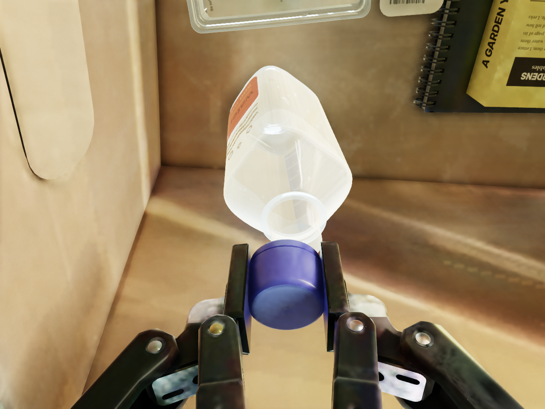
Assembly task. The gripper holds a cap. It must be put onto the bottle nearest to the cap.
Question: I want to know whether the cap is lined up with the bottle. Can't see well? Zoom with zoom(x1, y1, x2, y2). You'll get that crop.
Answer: zoom(200, 150, 380, 330)
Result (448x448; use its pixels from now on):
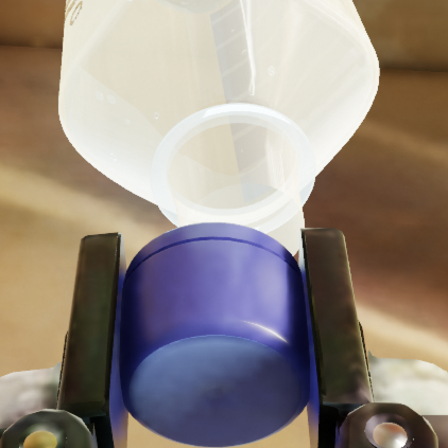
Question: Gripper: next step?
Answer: Tilt the cap's tail end 5° right and 3° toward the camera, pivoting on its leading end. Move the cap 7 mm right and 9 mm away from the camera. Then guide it straight on.
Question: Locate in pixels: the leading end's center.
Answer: (213, 286)
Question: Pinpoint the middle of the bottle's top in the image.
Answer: (243, 233)
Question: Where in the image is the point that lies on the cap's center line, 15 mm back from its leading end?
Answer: (214, 357)
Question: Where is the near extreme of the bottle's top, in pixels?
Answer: (236, 184)
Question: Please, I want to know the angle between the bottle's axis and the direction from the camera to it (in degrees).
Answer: 40
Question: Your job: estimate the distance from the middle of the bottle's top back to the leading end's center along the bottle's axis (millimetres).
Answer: 23
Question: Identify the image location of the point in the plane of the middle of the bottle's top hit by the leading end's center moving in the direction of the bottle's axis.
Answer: (202, 201)
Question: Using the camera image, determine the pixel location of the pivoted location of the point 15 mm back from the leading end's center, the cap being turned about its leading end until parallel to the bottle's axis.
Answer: (222, 353)
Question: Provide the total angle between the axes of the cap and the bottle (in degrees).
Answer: 5
